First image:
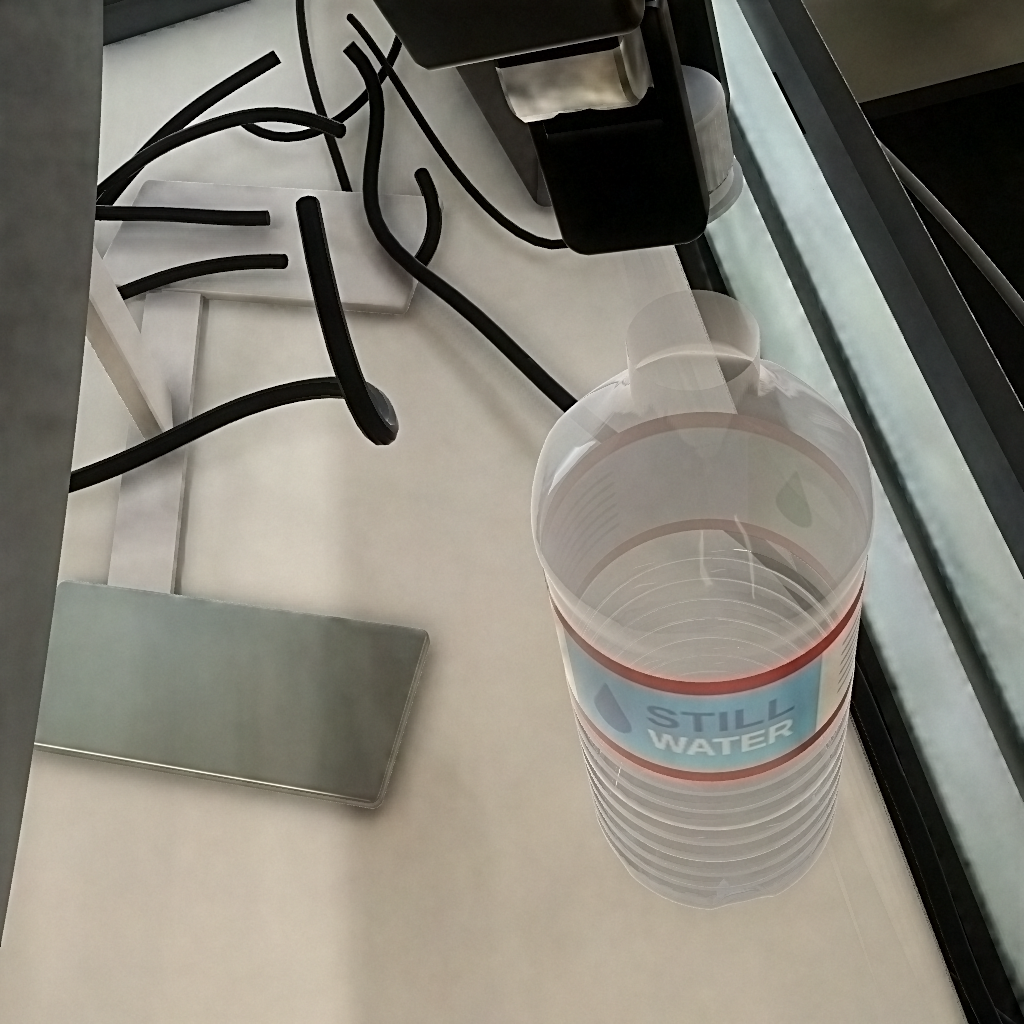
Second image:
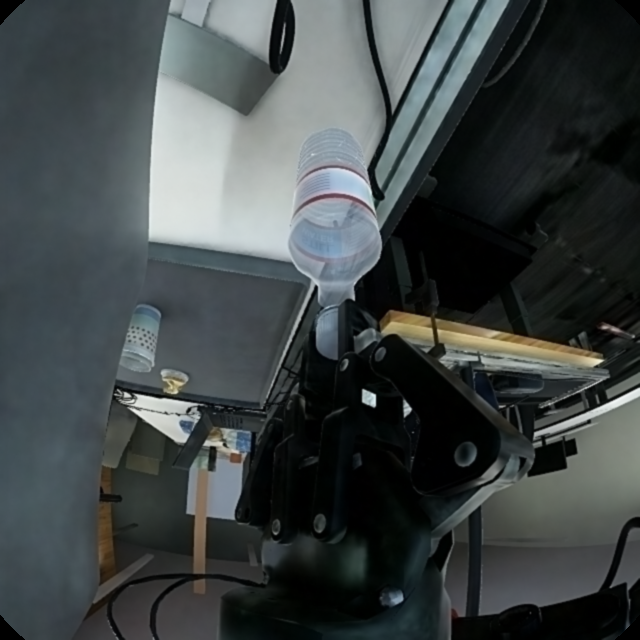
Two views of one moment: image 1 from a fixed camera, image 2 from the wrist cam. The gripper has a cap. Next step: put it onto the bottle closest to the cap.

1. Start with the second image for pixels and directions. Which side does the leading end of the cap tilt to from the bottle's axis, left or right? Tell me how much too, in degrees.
1° left

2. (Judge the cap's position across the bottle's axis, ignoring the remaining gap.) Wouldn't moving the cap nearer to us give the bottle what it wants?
No

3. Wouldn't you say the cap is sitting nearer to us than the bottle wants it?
Yes

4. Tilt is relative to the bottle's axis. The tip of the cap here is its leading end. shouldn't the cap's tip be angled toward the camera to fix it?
yes

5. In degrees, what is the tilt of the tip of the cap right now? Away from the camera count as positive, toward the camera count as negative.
+13°

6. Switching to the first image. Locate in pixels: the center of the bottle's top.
(694, 385)

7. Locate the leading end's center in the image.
(656, 196)

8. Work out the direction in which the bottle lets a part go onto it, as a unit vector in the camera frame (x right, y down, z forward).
[0.14, 0.57, 0.81]

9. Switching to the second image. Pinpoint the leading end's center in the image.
(340, 322)

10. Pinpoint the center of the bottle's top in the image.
(336, 284)

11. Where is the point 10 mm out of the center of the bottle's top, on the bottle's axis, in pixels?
(336, 297)

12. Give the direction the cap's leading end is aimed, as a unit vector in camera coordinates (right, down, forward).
[0.01, -0.71, 0.70]

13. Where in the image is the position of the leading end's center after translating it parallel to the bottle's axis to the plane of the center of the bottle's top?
(338, 273)

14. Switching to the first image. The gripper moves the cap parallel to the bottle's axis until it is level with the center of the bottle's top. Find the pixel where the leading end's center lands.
(666, 342)
